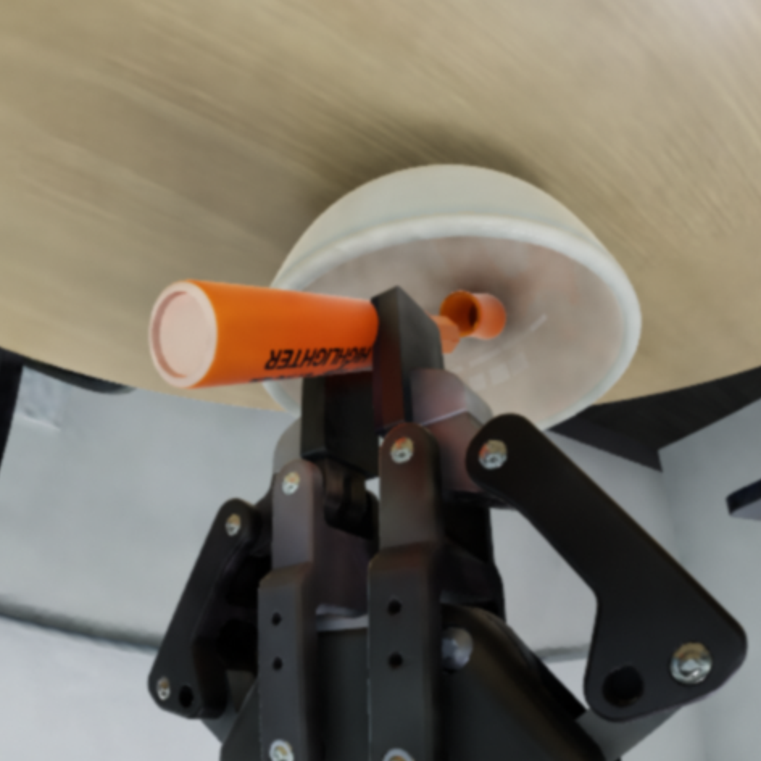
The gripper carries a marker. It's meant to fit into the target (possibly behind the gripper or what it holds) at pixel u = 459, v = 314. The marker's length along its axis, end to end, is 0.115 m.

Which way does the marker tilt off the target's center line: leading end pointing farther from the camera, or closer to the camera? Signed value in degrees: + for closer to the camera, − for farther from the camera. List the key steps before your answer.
Leading end at (441, 335)
50 mm back along its center line: (372, 335)
If it were straight, that would be at (360, 335)
The difference has a component of 11.6 px closer to the camera
At about 3.2 px/mm, that's 11.6 / 3.2 = 3.6 mm
Its back end leans asin(3.6 / 50) = 4° that way, so its leading end points farther from the camera
Final answer: -4
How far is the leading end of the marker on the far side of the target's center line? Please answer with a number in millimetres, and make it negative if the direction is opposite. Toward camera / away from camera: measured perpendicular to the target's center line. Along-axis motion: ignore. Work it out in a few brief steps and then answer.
Leading end at (441, 335), target at (459, 314)
Gap along the axis ≈ 20.0 mm
Pushed straight in, it lands at (464, 336)
Its miss has a component of 6.0 px closer to the camera
Scale that way ≈ 2.43 px/mm
Offset = 6.0 / 2.43 = 2.5 mm
Final answer: -2.5
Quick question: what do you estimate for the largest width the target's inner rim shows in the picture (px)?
39 px
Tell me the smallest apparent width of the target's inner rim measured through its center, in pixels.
36 px
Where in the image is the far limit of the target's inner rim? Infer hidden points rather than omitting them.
(441, 313)
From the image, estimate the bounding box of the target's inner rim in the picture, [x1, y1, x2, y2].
[441, 294, 477, 333]
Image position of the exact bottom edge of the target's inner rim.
(458, 333)
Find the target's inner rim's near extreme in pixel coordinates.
(477, 314)
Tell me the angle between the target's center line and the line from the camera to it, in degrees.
23°
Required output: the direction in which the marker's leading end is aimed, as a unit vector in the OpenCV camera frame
[0.45, -0.03, 0.89]
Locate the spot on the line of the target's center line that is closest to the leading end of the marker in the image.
(436, 311)
